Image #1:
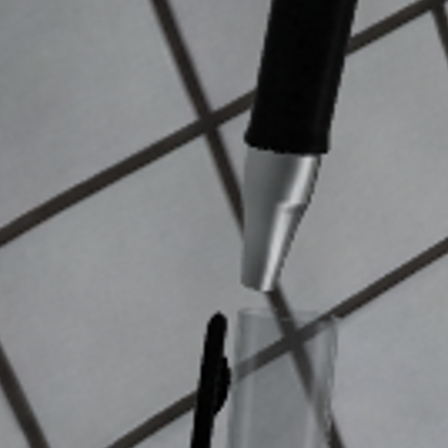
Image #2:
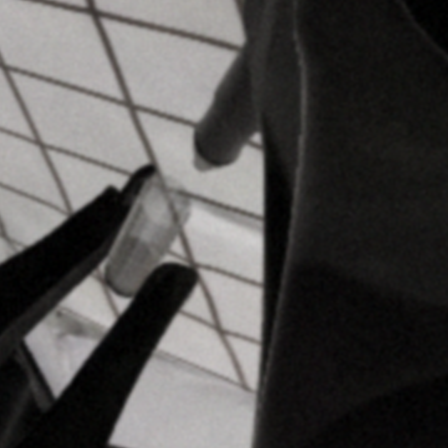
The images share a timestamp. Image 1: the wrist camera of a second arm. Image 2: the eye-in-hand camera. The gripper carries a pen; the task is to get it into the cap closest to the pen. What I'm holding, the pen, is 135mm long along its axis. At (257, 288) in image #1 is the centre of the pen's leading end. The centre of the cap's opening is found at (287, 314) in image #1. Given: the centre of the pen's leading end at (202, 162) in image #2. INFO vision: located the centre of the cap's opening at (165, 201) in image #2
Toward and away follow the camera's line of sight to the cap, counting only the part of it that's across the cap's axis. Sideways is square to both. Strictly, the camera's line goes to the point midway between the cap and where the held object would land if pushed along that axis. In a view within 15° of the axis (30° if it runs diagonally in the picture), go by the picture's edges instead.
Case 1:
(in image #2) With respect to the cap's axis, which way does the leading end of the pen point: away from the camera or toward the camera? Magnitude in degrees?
9° away
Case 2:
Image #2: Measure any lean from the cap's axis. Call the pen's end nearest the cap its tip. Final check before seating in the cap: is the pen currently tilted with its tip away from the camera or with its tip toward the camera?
It is tilted with its tip 9° away from the camera.
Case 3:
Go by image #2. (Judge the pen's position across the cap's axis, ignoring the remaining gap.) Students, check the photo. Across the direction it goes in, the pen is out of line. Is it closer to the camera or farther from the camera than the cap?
Farther
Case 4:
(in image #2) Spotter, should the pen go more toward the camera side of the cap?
Yes
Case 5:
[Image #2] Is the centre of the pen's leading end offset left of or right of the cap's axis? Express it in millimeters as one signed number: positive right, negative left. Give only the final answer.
2.2
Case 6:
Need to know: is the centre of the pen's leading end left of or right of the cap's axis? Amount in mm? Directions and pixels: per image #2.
2.2 mm right
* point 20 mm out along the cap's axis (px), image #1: (306, 110)
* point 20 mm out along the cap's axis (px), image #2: (189, 157)
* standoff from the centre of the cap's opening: 1.4 mm
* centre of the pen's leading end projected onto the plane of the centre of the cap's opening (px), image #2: (200, 165)
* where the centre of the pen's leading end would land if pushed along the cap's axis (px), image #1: (256, 301)
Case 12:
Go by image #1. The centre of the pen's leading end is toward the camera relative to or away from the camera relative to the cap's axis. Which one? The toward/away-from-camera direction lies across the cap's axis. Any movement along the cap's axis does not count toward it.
away
